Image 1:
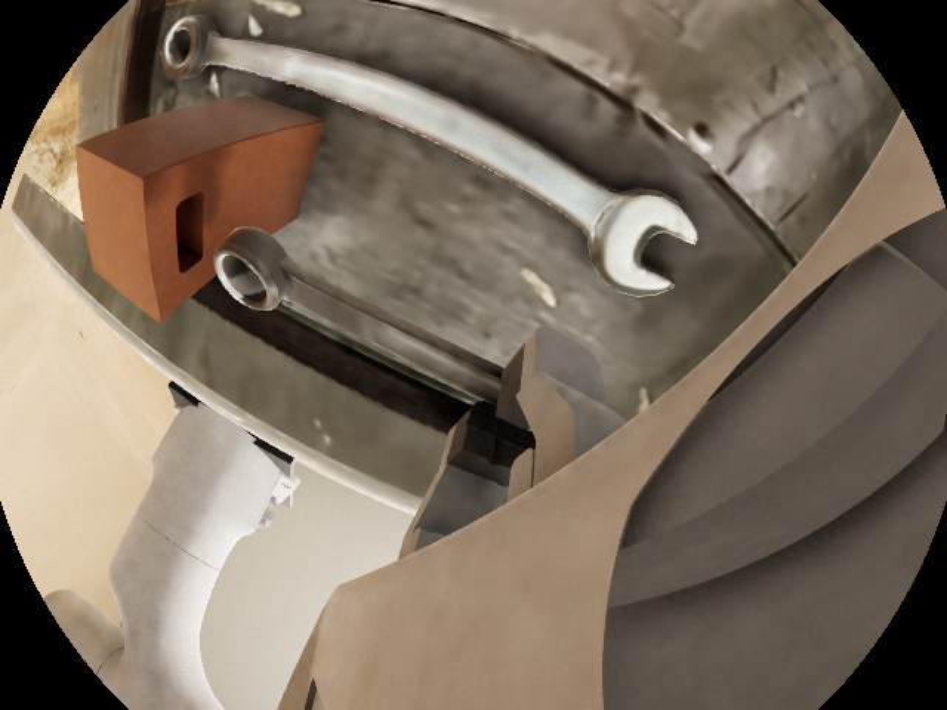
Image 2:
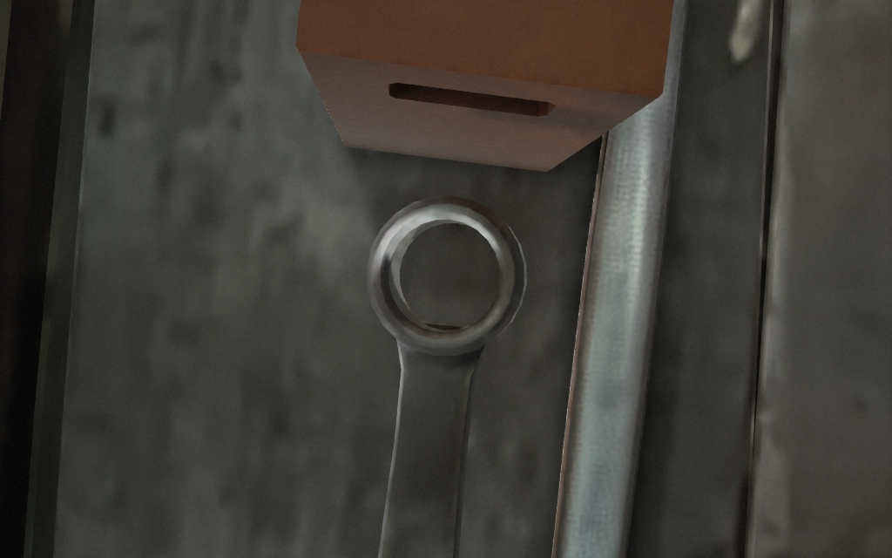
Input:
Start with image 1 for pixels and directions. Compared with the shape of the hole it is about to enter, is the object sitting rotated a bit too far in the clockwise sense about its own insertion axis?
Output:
No
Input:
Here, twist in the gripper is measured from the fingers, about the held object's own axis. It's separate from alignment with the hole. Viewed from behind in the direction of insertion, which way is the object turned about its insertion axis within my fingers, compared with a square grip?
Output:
Anticlockwise
